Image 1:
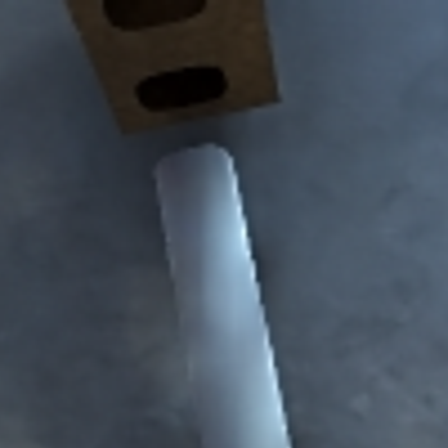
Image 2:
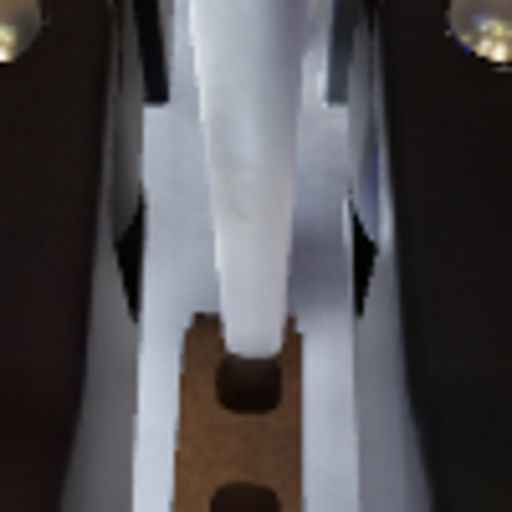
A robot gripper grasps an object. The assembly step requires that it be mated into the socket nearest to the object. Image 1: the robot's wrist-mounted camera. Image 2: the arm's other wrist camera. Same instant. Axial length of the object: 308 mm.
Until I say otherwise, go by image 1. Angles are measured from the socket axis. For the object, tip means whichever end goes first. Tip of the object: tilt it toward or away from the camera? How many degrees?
Toward, 9°
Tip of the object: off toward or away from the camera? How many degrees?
Away, 9°
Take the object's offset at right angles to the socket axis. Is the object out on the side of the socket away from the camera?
Yes
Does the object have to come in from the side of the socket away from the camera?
Yes
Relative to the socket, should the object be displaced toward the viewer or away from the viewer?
Toward the viewer
